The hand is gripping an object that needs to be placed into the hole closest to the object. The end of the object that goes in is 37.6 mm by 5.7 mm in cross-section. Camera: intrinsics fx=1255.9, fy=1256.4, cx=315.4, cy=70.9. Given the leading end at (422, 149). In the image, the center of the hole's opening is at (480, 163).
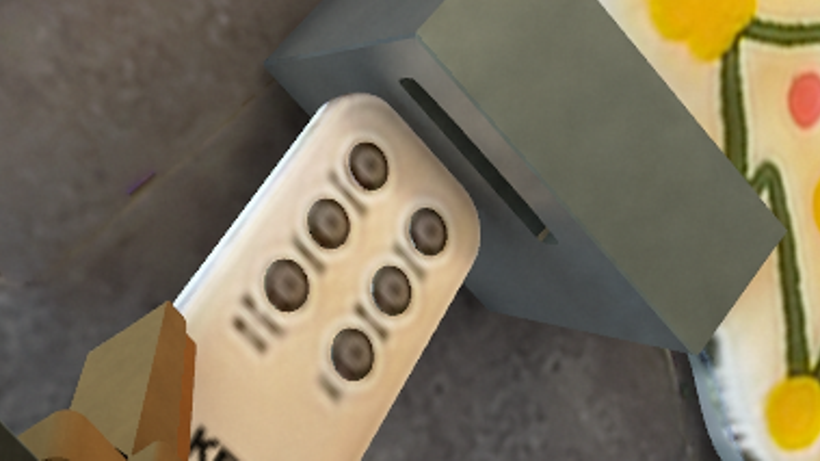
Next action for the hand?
Tilt the object's rear end 6 degrees left and 16 degrees farther from the camera, pivoting on its leading end. Shift the object 9 mm right and 9 mm closer to the camera. Then guide it straight in.
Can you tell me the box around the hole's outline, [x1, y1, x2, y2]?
[400, 78, 556, 245]
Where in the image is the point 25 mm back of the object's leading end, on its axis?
(351, 256)
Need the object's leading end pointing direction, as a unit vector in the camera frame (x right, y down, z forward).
[0.50, -0.64, 0.58]
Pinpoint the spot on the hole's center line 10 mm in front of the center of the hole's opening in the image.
(443, 207)
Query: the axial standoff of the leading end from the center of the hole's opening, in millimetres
2
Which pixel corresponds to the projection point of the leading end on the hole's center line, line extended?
(474, 170)
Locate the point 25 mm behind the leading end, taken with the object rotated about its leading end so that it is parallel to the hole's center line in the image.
(328, 258)
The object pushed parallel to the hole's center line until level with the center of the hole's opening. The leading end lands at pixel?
(428, 142)
